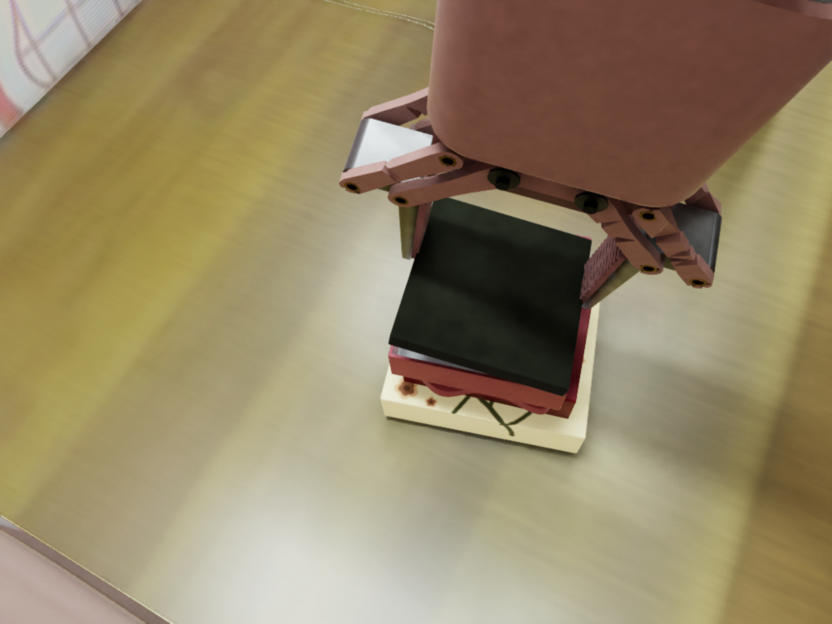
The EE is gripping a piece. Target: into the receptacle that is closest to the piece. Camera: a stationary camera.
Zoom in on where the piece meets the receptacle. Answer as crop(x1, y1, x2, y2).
crop(260, 150, 680, 570)
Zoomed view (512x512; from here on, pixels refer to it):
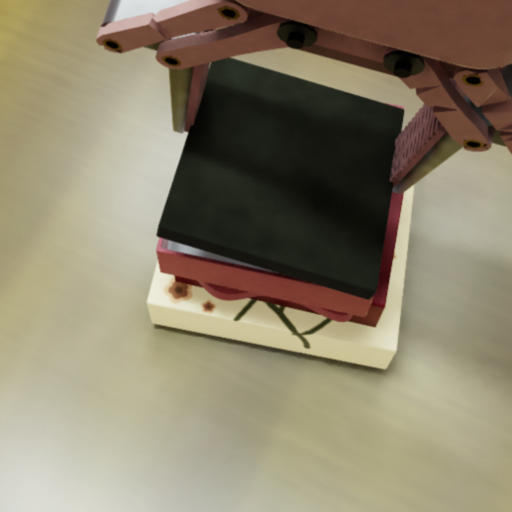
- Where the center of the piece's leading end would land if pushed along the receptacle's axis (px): (282, 192)
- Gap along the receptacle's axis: 13.9 mm
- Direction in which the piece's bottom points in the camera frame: [-0.14, 0.49, 0.86]

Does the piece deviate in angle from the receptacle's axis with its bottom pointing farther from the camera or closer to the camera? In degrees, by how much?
3° closer

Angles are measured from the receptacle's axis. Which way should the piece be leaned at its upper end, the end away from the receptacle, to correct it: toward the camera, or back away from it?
Toward the camera
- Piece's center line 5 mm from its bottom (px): (288, 167)

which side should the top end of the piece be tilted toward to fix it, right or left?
left

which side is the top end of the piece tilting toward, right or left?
right
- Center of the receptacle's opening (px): (284, 175)

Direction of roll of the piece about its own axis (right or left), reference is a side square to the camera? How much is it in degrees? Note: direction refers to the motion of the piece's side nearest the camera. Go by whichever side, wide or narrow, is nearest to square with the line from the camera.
9° right
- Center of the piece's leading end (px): (284, 174)

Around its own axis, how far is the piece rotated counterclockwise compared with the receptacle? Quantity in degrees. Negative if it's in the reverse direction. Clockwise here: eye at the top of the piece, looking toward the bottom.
0

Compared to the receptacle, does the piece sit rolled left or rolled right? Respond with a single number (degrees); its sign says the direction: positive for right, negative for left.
0

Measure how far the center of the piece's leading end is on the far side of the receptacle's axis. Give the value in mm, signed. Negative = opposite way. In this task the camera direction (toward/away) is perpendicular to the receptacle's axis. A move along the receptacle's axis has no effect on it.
-7.8

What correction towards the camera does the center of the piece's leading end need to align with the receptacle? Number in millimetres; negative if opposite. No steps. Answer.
-7.8
